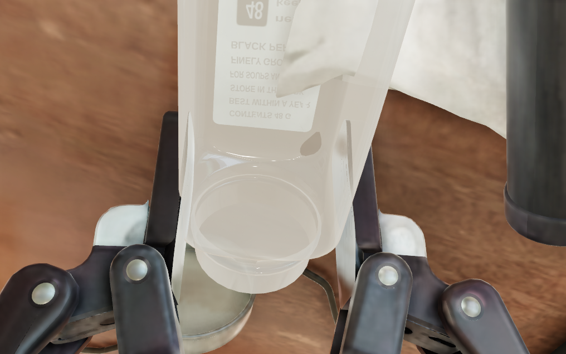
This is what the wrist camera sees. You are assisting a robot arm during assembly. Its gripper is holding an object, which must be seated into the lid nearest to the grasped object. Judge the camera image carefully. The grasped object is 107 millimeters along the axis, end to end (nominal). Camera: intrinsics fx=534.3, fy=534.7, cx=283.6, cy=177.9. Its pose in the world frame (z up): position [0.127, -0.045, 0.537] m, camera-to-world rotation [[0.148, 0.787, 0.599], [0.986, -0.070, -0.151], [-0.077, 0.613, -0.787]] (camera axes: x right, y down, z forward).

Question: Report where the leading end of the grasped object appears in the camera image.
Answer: [253, 245]

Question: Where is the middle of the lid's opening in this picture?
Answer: [189, 279]

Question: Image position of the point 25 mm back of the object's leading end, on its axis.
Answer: [261, 188]

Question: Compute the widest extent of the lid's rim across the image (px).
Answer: 131

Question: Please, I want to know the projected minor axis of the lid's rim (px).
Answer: 99

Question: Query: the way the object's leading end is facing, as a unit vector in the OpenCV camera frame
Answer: [-0.13, 0.72, 0.68]

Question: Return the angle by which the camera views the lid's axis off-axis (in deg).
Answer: 40

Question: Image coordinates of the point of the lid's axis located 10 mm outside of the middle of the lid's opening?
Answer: [190, 258]

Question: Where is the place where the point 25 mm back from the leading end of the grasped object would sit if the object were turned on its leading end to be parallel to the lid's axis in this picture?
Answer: [262, 184]

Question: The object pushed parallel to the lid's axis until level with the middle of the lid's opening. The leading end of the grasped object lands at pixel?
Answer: [247, 281]

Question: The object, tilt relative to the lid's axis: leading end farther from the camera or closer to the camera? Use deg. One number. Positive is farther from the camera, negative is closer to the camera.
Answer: 4

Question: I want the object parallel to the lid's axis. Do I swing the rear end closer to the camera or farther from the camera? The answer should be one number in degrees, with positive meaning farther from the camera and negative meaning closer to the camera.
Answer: 4

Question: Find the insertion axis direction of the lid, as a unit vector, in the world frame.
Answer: [0.96, -0.29, -0.01]

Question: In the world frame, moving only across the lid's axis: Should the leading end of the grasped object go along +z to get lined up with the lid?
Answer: Yes

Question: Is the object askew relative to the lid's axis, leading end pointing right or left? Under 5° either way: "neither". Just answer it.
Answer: neither

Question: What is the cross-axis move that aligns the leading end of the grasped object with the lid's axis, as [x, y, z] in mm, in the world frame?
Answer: [-5.5, -18.2, 2.9]

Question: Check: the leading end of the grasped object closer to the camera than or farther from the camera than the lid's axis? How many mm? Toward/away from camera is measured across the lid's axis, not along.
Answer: 1.1 mm farther

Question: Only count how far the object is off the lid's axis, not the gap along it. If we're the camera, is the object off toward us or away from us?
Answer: away from us
